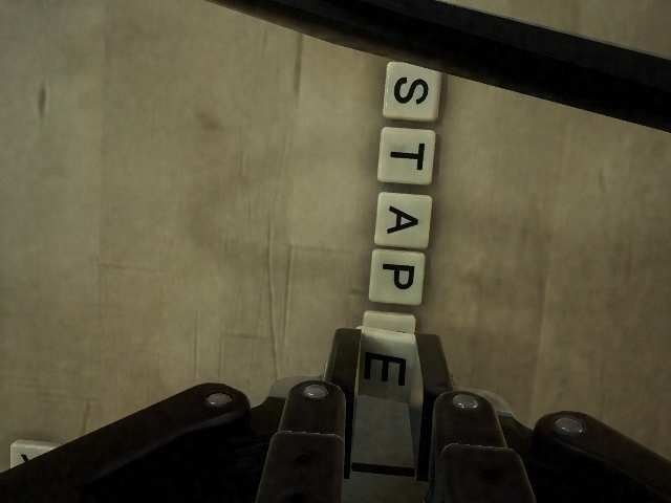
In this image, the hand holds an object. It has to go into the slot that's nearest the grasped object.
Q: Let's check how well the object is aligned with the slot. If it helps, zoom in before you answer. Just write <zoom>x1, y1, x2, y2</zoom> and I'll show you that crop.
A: <zoom>250, 273, 480, 503</zoom>
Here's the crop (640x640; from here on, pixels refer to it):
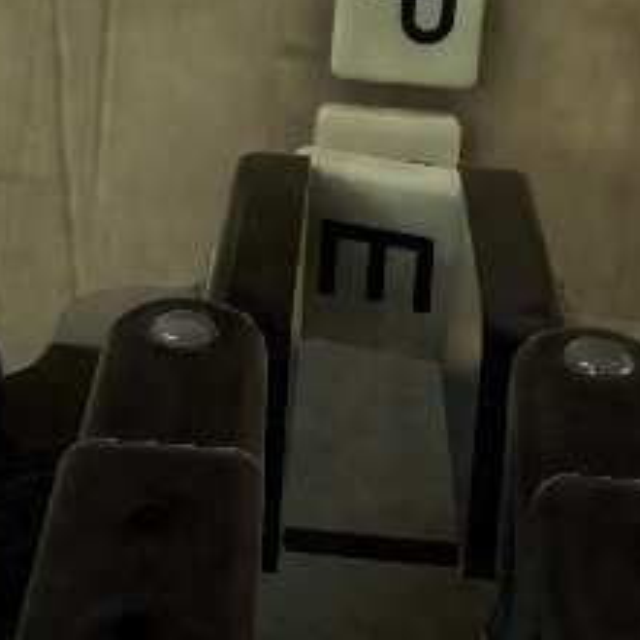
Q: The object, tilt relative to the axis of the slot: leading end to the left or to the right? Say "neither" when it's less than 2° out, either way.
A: neither
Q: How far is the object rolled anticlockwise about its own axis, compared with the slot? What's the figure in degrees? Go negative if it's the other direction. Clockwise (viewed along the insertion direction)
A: -13
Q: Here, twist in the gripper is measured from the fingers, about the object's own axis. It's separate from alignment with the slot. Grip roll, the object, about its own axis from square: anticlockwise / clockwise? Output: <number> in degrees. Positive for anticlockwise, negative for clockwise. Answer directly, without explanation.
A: -12
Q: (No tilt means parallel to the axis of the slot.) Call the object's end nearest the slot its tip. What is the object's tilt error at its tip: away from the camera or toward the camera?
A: The tip is off by 9° away from the camera.
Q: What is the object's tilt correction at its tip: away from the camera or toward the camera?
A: The tip needs 9° toward the camera.
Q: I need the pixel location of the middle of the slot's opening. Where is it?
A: [380, 547]
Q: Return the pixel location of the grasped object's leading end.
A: [371, 341]
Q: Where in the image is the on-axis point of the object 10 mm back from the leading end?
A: [378, 250]
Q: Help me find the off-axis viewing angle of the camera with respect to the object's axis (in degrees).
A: 60
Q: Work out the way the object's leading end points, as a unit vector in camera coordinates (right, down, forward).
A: [-0.05, 0.96, 0.29]
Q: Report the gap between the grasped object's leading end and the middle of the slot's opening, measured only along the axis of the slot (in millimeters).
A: 21
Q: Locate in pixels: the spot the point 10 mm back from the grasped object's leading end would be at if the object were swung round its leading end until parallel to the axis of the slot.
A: [379, 244]
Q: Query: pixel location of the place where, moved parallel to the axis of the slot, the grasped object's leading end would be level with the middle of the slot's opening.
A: [352, 545]
